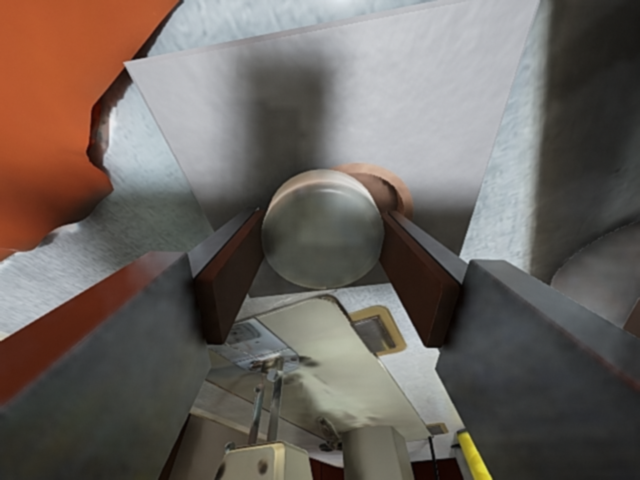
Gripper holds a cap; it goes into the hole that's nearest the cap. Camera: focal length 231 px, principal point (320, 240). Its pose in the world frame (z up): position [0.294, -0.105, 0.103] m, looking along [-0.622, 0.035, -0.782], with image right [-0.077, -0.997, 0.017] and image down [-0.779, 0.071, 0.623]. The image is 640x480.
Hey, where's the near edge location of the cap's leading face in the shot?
(312, 169)

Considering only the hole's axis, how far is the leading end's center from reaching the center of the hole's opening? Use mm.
4 mm

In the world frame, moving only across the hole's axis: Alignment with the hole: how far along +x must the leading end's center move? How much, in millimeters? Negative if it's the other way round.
-4

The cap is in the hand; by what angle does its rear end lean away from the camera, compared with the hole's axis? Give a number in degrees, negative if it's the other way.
-5

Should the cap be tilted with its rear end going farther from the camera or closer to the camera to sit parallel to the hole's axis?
Farther

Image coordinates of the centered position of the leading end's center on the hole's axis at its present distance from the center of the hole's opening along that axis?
(352, 228)

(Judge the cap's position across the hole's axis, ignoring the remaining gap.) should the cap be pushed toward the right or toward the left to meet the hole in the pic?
toward the right

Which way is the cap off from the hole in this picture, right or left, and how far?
Left, 12 mm

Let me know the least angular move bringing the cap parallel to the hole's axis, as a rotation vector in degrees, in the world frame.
[0, -5, 0]

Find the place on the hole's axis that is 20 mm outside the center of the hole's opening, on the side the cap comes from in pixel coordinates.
(358, 255)

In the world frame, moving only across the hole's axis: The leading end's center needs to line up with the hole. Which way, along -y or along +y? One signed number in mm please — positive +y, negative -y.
-12

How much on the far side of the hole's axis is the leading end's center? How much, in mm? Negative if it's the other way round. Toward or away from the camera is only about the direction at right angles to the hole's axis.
-5

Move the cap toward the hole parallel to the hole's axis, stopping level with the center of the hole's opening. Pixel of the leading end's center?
(321, 216)

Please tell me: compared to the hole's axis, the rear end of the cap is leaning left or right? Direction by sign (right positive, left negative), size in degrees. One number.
+1

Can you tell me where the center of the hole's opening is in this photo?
(351, 222)

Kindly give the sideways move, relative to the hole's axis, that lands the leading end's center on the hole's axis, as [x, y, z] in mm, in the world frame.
[-4.3, -12.0, 0.0]

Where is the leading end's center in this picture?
(322, 222)

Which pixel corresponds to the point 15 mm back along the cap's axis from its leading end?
(323, 243)

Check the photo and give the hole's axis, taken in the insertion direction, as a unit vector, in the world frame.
[0.00, 0.00, -1.00]

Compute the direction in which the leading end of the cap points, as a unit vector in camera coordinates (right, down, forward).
[-0.02, -0.55, 0.83]

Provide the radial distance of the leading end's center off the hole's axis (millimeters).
13 mm
